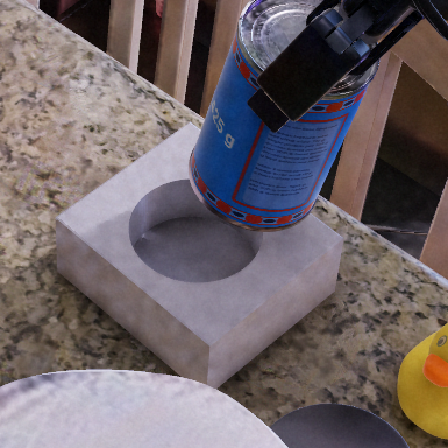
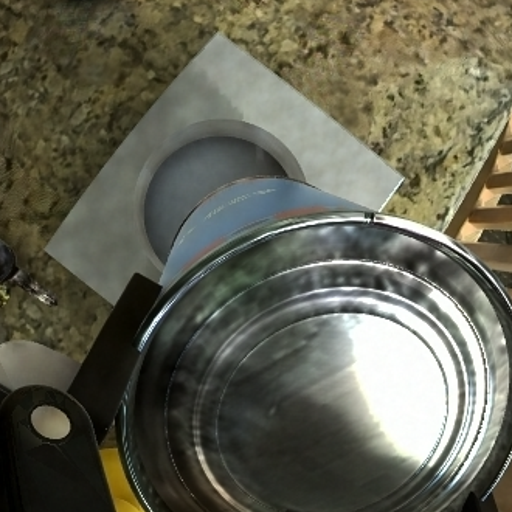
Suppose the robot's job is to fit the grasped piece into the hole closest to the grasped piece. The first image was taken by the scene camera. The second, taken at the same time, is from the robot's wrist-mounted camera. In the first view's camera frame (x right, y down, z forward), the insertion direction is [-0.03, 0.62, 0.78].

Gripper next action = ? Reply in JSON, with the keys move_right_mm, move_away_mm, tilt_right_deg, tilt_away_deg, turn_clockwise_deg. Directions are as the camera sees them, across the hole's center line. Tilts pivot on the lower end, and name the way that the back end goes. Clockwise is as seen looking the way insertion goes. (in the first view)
{"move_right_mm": -29.8, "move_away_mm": -14.9, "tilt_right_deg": -11, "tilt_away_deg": 0, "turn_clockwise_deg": 0}
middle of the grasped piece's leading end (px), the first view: [253, 178]
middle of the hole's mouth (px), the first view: [195, 229]
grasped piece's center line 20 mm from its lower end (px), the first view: [262, 156]
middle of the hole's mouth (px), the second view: [221, 205]
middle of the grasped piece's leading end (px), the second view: [268, 277]
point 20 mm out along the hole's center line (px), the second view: [222, 201]
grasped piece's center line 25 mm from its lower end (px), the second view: [276, 295]
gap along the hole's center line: 30.3 mm
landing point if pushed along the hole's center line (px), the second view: [260, 273]
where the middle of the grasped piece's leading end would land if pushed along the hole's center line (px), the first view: [249, 213]
